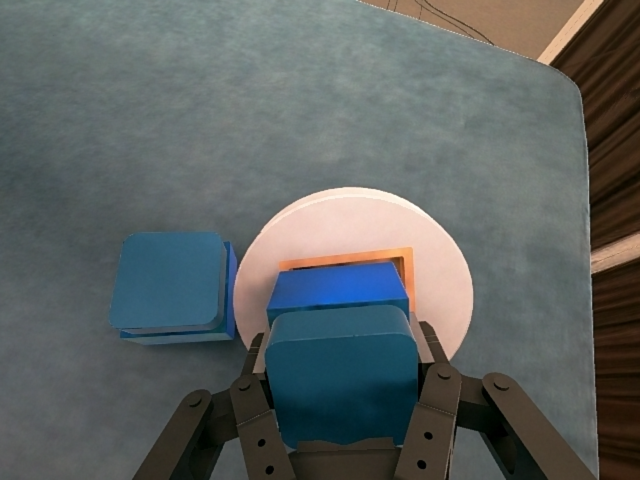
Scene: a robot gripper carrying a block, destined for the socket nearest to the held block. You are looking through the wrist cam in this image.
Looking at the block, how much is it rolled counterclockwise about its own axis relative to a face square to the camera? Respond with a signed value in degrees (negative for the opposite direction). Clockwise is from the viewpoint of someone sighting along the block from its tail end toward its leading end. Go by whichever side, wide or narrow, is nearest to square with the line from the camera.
3

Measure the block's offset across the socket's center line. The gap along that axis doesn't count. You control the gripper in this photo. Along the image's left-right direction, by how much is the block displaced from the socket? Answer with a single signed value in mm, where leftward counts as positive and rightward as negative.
+6.3 mm

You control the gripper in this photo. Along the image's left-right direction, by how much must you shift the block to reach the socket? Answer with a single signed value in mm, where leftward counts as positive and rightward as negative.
-6.3 mm

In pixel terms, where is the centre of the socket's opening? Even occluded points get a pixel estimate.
(351, 312)

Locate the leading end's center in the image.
(340, 315)

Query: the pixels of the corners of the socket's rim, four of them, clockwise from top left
(288, 268), (403, 256), (408, 352), (305, 361)

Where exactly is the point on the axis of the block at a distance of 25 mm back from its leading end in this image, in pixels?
(341, 344)

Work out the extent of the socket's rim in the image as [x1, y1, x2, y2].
[288, 256, 408, 361]

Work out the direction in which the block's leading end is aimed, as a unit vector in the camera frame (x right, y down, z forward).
[0.03, -0.35, 0.94]

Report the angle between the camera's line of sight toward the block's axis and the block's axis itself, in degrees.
34

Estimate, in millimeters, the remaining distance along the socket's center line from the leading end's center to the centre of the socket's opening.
1.8 mm

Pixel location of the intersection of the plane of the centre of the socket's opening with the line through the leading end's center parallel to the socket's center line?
(340, 313)
